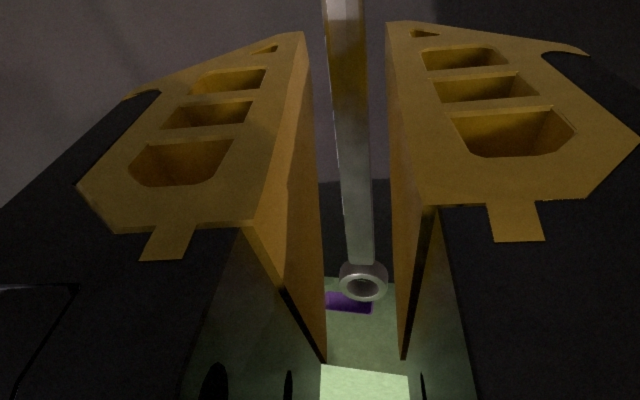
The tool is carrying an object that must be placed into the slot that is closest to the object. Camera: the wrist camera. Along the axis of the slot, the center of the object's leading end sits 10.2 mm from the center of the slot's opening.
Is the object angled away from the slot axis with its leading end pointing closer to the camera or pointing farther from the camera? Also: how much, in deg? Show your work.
Leading end at (364, 293)
50 mm back along its center line: (356, 186)
If it were straight, that would be at (362, 183)
The difference has a component of 2.8 px closer to the camera
At about 2.44 px/mm, that's 2.8 / 2.44 = 1.1 mm
Its back end leans asin(1.1 / 50) = 1° that way, so its leading end points farther from the camera
Final answer: 1° farther

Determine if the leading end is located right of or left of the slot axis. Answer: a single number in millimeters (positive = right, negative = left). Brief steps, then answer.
Leading end at (364, 293), slot at (348, 302)
Gap along the axis ≈ 10.2 mm
Pushed straight in, it lands at (364, 310)
Its miss has a component of 15.7 px right
Scale that way ≈ 2.74 px/mm
Offset = 15.7 / 2.74 = 5.7 mm
Final answer: 5.7

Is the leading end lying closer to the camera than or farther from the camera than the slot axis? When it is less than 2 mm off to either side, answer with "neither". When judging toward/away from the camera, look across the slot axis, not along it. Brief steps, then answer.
Leading end at (364, 293), slot at (348, 302)
Gap along the axis ≈ 10.2 mm
Pushed straight in, it lands at (364, 310)
Its miss has a component of 8.1 px closer to the camera
Scale that way ≈ 2.36 px/mm
Offset = 8.1 / 2.36 = 3.4 mm
Final answer: closer

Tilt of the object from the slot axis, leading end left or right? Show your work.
Leading end at (364, 293)
50 mm back along its center line: (356, 186)
If it were straight, that would be at (362, 183)
The difference has a component of 6.5 px left
At about 3.79 px/mm, that's 6.5 / 3.79 = 1.7 mm
Its back end leans asin(1.7 / 50) = 2° that way, so its leading end points right
Final answer: right

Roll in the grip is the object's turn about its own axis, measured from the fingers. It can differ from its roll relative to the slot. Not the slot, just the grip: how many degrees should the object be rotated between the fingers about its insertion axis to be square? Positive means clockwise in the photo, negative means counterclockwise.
-6°

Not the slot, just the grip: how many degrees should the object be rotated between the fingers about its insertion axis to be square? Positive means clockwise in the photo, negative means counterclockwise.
-6°
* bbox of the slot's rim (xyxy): [323, 291, 372, 314]
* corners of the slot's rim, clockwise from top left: (327, 291), (372, 296), (370, 314), (323, 309)
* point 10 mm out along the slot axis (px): (347, 286)
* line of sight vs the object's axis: 34°
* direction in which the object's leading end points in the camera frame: [0.11, 0.72, 0.68]
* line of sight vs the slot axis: 34°
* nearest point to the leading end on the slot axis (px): (347, 286)
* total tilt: 2°
